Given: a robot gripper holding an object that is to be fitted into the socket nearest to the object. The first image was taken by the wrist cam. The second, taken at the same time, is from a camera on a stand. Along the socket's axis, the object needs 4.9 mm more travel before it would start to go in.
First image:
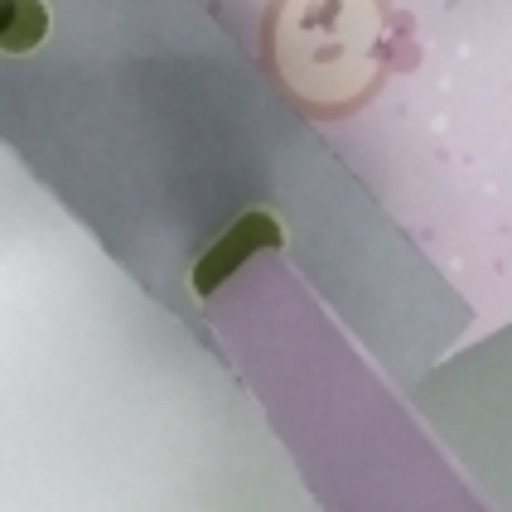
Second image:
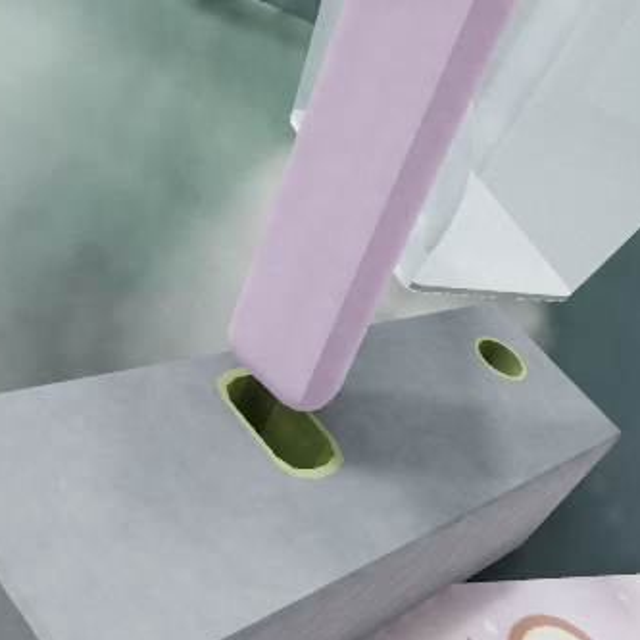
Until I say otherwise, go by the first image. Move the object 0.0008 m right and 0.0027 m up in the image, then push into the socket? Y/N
No. Tilt the object's rear end 7 deg right and 4 deg up in the image, pivoting on its leading end. Then make that move, and push it straight in.
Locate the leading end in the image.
(244, 284)
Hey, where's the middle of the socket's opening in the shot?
(238, 258)
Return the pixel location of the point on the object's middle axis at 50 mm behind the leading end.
(341, 421)
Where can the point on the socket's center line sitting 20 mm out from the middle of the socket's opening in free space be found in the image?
(286, 292)
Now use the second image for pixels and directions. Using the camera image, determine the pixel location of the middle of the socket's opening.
(280, 420)
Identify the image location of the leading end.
(275, 381)
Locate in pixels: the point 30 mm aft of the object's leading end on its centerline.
(368, 145)
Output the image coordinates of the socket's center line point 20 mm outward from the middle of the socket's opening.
(350, 297)
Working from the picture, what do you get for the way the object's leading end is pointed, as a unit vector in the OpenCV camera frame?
[-0.43, 0.74, 0.51]
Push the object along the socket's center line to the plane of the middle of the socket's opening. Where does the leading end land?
(260, 409)
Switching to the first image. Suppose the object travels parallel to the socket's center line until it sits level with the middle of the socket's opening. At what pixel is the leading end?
(233, 276)
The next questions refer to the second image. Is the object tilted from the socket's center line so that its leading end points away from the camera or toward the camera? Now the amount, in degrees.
Toward, 6 deg
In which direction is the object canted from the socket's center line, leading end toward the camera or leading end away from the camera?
Toward
